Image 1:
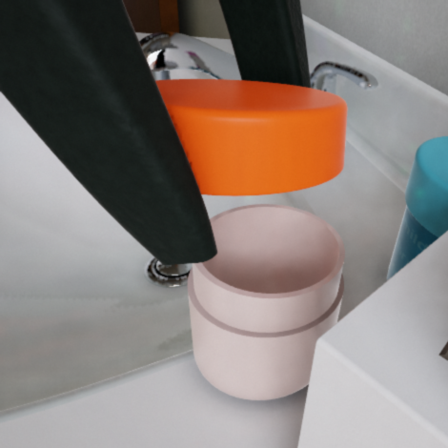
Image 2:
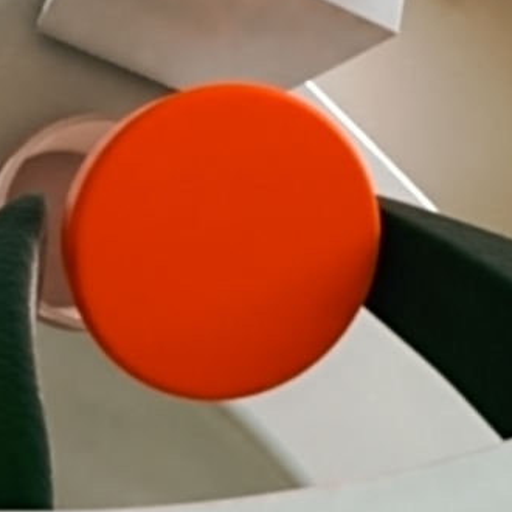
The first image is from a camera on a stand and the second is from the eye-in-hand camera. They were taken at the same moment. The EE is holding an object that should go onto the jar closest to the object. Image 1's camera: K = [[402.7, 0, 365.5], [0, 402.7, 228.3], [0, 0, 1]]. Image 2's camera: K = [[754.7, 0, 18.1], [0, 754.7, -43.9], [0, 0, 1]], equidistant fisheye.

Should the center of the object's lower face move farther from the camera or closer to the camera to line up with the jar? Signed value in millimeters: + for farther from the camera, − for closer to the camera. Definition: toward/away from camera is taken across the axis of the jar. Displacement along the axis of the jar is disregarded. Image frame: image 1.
7.3
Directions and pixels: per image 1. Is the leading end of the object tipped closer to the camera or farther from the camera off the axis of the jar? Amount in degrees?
closer, 11°
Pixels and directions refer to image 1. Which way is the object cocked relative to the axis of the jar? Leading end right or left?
right
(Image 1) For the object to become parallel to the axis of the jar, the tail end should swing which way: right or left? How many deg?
right, 4°
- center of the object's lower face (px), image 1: x=242, y=159
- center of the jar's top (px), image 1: x=271, y=244
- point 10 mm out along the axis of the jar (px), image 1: x=273, y=220
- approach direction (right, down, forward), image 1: [-0.18, 0.80, 0.56]
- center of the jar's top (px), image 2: x=104, y=220
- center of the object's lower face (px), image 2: x=207, y=236
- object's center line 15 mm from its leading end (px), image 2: x=230, y=245
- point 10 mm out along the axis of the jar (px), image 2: x=116, y=218
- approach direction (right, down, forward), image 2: [-0.15, 0.38, 0.91]
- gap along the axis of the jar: 34.8 mm
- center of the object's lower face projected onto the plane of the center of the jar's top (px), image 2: x=150, y=242
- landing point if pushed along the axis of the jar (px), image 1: x=241, y=257
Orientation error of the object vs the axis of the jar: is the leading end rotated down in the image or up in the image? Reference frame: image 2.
up
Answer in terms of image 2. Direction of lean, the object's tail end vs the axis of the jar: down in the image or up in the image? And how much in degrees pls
down, 7°
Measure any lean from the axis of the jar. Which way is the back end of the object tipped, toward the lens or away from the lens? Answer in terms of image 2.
Toward the lens
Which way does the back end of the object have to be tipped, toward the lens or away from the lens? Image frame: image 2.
Away from the lens
